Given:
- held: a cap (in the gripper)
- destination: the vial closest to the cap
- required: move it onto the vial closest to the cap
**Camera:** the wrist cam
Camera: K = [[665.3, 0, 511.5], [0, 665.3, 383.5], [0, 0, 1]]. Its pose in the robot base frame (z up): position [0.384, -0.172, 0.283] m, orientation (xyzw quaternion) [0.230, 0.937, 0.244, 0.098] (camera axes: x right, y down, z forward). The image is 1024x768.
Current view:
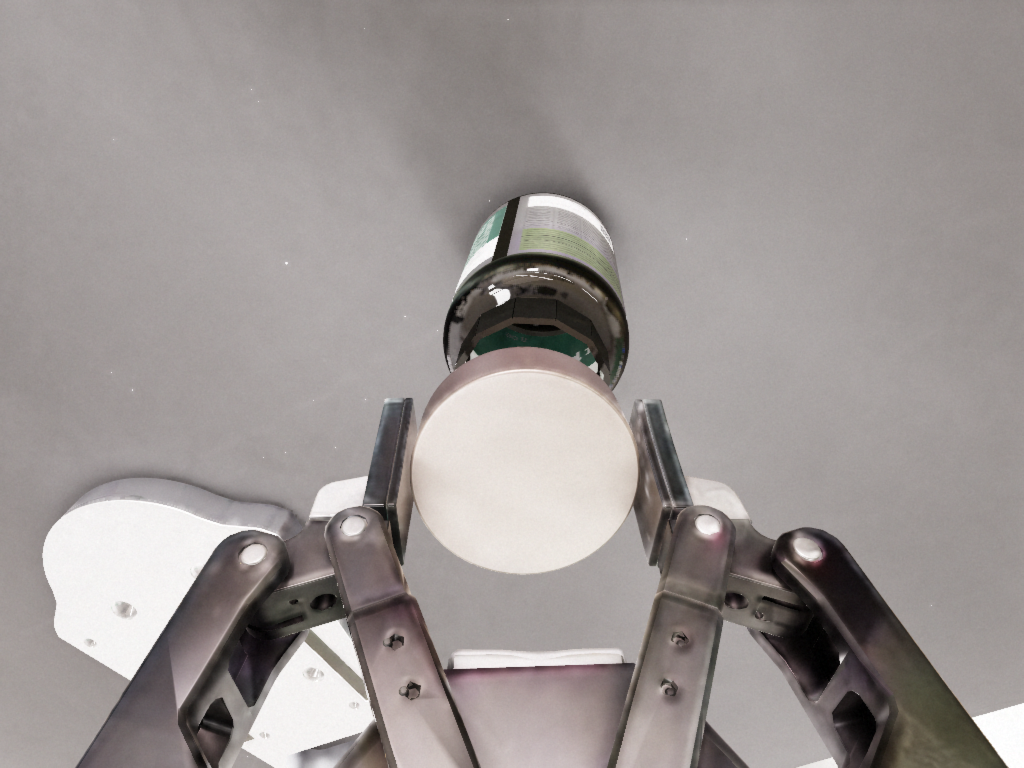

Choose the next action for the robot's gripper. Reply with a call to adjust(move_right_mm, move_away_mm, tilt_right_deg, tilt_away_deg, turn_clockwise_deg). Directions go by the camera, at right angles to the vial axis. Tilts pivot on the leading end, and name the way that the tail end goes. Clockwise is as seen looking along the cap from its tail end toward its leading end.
adjust(1.0, 1.8, -4, 10, 0)
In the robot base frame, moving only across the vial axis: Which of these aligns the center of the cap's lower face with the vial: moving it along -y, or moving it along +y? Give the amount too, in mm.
+y, 2.0 mm
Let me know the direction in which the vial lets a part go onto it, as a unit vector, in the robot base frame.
[0.00, 0.00, -1.00]
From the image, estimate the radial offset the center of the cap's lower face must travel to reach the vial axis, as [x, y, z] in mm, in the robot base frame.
[0.2, 2.0, 0.0]
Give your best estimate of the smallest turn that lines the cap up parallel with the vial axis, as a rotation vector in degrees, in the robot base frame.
[-6, 9, 0]
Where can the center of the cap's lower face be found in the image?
[522, 445]
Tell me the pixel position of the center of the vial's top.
[531, 388]
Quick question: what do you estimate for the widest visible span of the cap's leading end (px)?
208 px
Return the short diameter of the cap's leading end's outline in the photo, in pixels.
187 px
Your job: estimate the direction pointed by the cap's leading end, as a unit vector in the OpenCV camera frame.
[-0.02, -0.35, 0.94]
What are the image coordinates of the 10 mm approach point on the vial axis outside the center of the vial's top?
[530, 405]
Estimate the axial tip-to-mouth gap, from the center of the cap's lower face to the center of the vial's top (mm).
32.8 mm
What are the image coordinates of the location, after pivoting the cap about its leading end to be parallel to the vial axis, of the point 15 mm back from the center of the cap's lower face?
[519, 481]
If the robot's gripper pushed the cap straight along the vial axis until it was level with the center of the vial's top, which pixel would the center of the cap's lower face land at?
[528, 382]
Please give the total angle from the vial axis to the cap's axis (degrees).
11 degrees
